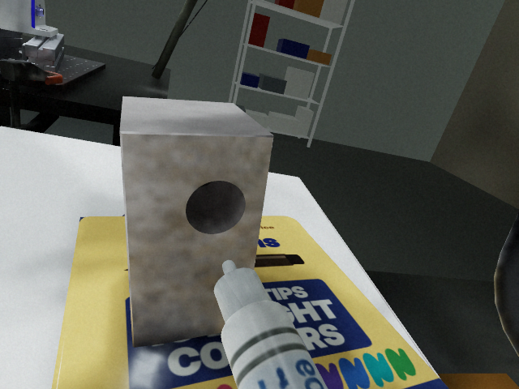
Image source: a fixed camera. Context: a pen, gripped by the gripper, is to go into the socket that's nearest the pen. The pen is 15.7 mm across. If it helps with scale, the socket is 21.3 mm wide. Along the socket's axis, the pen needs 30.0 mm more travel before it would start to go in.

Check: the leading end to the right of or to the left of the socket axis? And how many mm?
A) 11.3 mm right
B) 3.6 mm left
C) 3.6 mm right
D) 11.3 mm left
B
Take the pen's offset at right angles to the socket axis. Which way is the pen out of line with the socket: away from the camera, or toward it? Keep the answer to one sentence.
It is out of line toward the camera.
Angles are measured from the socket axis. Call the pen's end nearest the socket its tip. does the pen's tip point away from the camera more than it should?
no
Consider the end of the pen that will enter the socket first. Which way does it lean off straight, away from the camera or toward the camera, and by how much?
Toward the camera, 9.4°
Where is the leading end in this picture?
[226, 261]
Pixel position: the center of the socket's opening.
[216, 208]
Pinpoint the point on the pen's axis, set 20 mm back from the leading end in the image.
[254, 325]
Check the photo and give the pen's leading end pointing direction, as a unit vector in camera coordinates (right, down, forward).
[-0.38, -0.56, 0.73]
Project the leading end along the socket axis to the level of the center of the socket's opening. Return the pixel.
[205, 208]
